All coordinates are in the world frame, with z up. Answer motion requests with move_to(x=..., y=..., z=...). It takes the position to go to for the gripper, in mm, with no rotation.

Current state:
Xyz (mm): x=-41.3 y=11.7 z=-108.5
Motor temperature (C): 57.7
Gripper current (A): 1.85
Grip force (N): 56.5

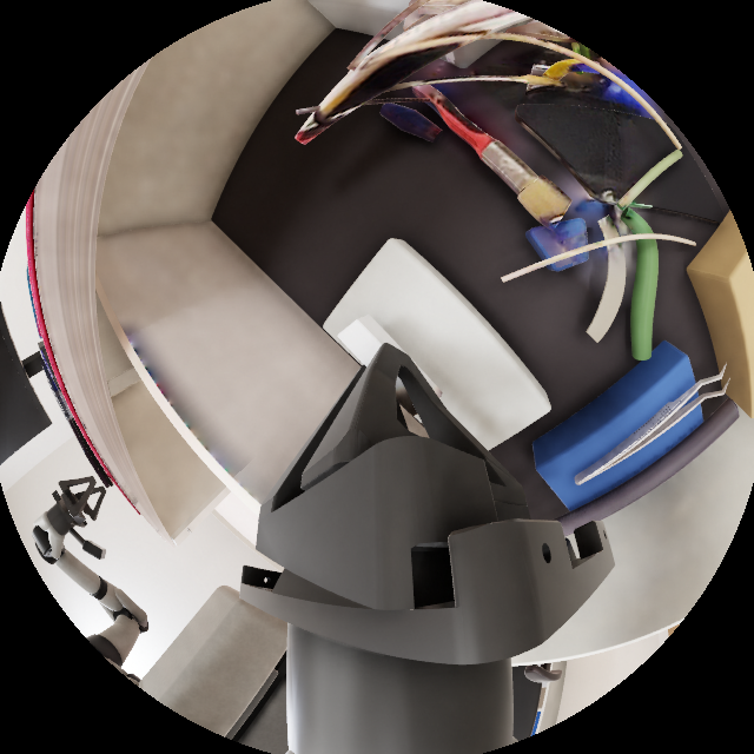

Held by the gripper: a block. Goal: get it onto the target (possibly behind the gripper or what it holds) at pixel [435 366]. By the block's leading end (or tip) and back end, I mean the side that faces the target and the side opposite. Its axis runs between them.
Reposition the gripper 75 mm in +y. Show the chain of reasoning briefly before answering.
Now at x=-41.3 y=11.7 z=-108.5
Move by x=0.0 y=75.0 z=0.0
x: -41.3 + 0.0 = -41.3
y: 11.7 + 75.0 = 86.7
z: -108.5 + 0.0 = -108.5
Final answer: move_to(x=-41.3, y=86.7, z=-108.5)
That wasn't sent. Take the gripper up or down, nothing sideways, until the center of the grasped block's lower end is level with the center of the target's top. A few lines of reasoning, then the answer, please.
Now at x=-41.3 y=11.7 z=-108.5
Move by x=0.0 y=0.0 z=-19.0
x: -41.3 + 0.0 = -41.3
y: 11.7 + 0.0 = 11.7
z: -108.5 - 19.0 = -127.5
Final answer: move_to(x=-41.3, y=11.7, z=-127.5)
